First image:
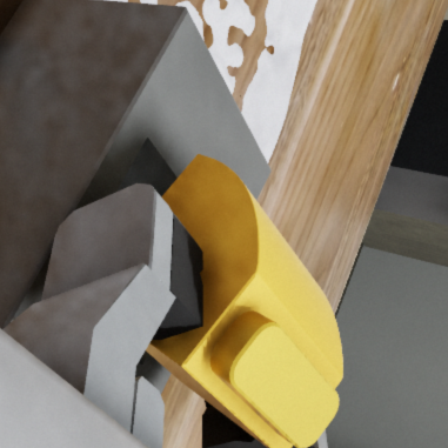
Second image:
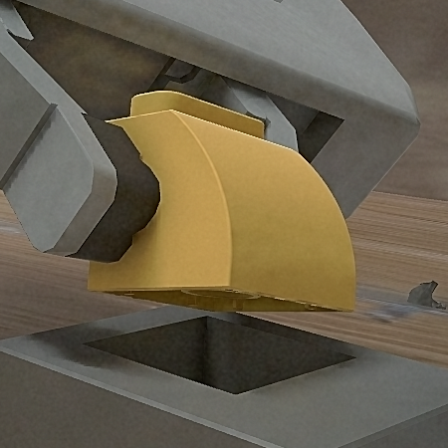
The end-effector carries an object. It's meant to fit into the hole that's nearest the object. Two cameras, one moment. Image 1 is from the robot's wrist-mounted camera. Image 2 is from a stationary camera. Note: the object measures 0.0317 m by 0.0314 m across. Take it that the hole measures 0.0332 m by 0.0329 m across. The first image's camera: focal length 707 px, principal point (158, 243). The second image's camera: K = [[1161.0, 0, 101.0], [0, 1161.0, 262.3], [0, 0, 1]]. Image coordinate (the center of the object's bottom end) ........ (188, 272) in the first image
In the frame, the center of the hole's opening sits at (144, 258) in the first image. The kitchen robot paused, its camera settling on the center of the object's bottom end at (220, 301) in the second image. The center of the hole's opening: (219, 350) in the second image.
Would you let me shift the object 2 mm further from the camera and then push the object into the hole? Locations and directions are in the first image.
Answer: Not yet. That move goes the wrong way. Tilt the object's rear end 7° toward the top of the picture and 17° further from the camera, pivoting on its leading end. Turn it 4° anticlockwise, as seen from its rear end. Shift the object 2 mm nearer to the camera. Then guide it straight in.
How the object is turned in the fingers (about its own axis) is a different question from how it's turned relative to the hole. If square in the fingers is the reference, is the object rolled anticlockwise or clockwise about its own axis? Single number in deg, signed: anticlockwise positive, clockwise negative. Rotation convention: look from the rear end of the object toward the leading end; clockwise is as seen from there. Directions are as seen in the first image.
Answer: 1
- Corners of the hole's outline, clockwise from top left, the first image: (147, 136), (212, 226), (142, 365), (55, 300)
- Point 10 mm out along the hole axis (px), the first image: (188, 273)
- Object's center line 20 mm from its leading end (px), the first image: (261, 313)
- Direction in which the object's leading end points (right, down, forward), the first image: [-0.56, -0.29, 0.77]
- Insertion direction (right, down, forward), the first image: [-0.79, -0.25, 0.55]
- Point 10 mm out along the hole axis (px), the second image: (224, 293)
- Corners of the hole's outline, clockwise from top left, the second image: (81, 343), (206, 315), (357, 357), (235, 395)
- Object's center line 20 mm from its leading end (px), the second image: (228, 182)
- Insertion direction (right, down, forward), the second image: [-0.06, 0.98, 0.21]
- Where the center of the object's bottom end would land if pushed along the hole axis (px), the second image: (216, 353)
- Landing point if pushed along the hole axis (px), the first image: (149, 260)
